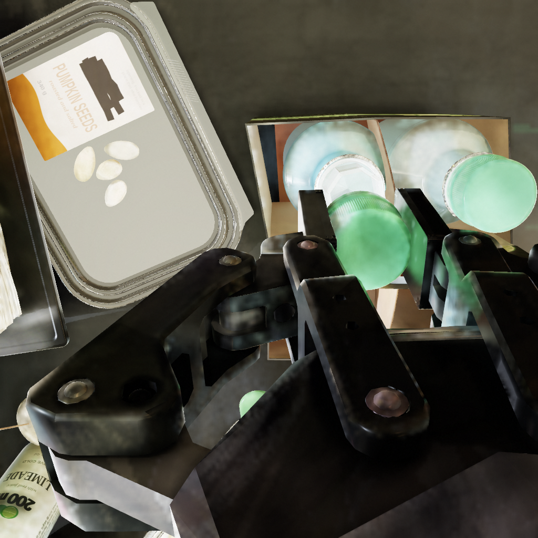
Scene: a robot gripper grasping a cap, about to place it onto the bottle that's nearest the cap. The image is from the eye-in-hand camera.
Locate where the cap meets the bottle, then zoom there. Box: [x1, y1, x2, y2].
[250, 110, 450, 310]
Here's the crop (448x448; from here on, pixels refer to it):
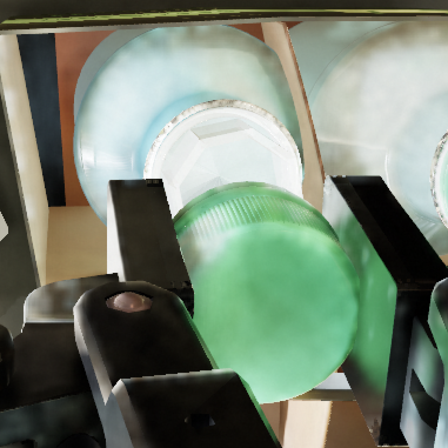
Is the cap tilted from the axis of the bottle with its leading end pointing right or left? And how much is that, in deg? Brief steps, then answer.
Leading end at (242, 266)
10 mm back along its center line: (254, 292)
If it were straight, that would be at (252, 282)
The difference has a component of 2.3 px right
At about 7.6 px/mm, that's 2.3 / 7.6 = 0.3 mm
Its rear end leans asin(0.3 / 10) = 2° that way, so its leading end points left
Answer: left, 2°
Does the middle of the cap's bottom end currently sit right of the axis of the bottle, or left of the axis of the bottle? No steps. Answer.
left
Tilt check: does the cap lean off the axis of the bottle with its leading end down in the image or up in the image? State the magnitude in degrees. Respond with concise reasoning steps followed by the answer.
Leading end at (242, 266)
10 mm back along its center line: (254, 292)
If it were straight, that would be at (252, 282)
The difference has a component of 10.0 px down in the image
At about 7.39 px/mm, that's 10.0 / 7.39 = 1.4 mm
Its rear end leans asin(1.4 / 10) = 8° that way, so its leading end points up in the image
Answer: up, 8°
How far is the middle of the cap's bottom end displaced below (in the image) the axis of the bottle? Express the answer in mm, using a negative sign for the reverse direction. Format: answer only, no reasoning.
6.9
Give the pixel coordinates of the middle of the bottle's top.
(237, 197)
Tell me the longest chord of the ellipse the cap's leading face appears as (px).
180 px
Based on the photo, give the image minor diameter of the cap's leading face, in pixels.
162 px
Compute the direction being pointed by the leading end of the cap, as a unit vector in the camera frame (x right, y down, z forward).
[-0.01, -0.42, 0.91]
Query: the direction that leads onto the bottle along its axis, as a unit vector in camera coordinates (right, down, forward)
[0.02, -0.29, 0.96]
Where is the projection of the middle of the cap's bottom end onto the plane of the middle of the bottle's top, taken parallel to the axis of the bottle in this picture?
(225, 241)
